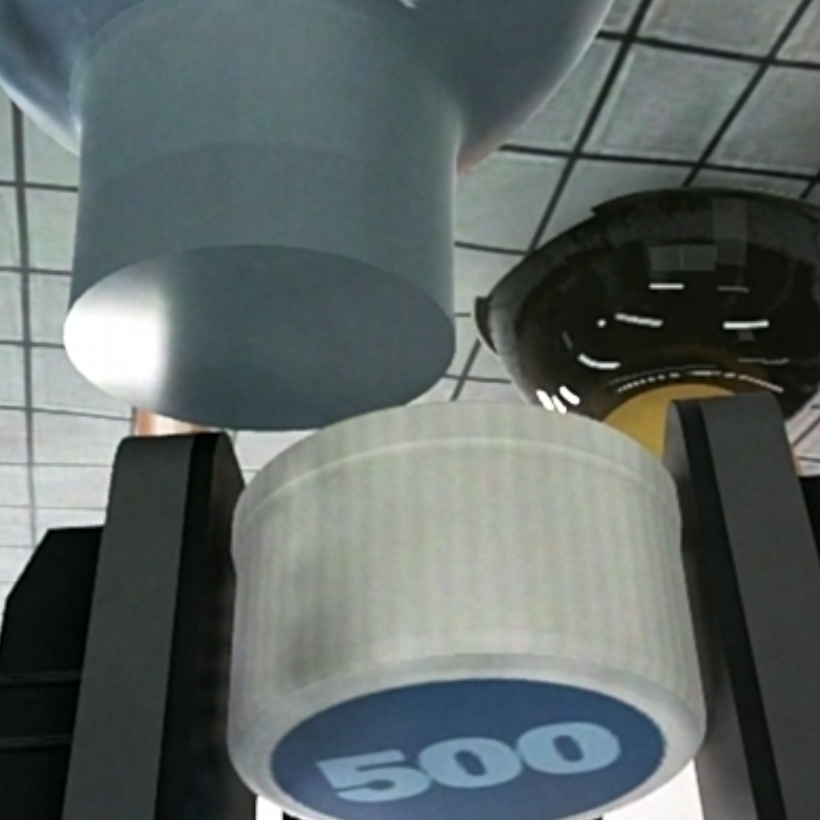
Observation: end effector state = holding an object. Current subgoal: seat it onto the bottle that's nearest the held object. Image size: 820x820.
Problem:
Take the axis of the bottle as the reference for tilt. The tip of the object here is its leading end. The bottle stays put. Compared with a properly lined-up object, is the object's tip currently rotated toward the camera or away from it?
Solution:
The tip is rotated 9° away from the camera.
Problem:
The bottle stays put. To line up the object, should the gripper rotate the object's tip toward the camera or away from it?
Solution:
Rotate the tip 9° toward the camera.
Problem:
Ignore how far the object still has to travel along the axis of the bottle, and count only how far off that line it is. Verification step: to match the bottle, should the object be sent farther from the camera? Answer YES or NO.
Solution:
NO
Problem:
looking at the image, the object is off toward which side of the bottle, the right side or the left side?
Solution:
the right side
